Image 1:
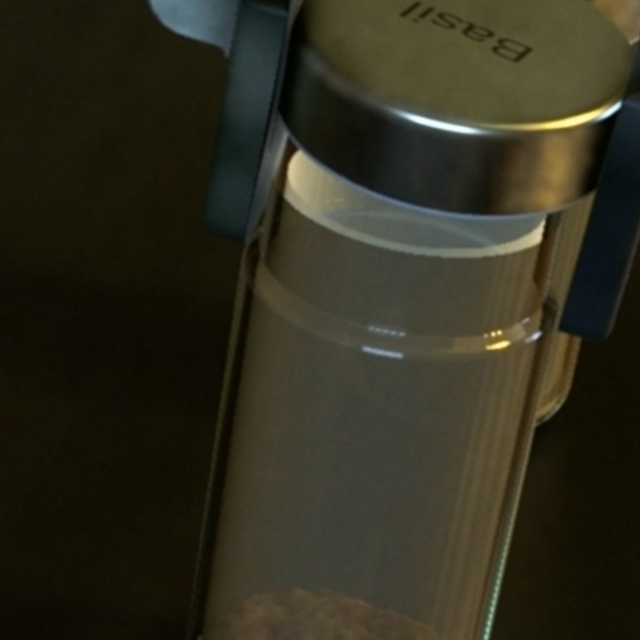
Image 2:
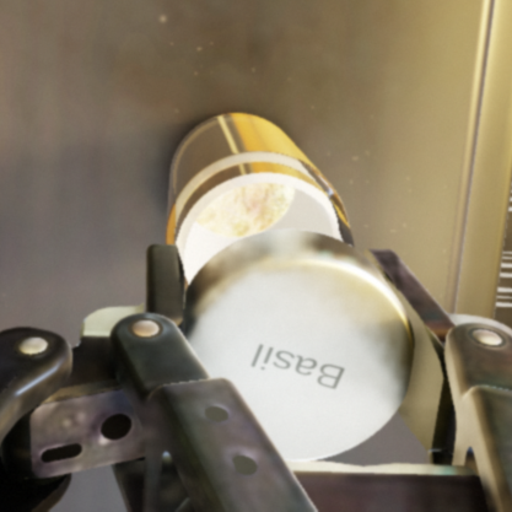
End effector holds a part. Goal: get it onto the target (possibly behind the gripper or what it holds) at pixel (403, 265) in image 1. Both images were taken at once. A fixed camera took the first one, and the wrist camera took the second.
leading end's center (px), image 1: [444, 124]
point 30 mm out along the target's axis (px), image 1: [439, 66]
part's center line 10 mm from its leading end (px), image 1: [459, 58]
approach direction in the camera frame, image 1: [-0.09, 0.87, 0.48]
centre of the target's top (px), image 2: [258, 243]
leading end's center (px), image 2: [284, 328]
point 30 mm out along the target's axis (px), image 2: [274, 290]
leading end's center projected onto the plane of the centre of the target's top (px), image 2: [268, 282]
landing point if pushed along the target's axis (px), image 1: [412, 300]
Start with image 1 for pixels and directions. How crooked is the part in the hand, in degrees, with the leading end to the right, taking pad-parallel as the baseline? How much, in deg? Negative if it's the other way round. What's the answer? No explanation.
1
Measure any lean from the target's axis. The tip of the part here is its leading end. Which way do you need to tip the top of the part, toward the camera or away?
away
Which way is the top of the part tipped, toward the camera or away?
toward
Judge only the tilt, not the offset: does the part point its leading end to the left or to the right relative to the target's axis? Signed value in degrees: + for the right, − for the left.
-2
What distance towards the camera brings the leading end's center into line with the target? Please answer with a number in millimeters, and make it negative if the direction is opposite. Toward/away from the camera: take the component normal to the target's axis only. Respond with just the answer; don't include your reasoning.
-10
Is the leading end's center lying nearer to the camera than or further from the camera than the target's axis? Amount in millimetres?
10 mm nearer
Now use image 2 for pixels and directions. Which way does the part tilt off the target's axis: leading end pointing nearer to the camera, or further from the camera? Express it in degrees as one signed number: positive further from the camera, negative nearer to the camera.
-7
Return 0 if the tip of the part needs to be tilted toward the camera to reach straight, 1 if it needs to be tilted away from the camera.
1
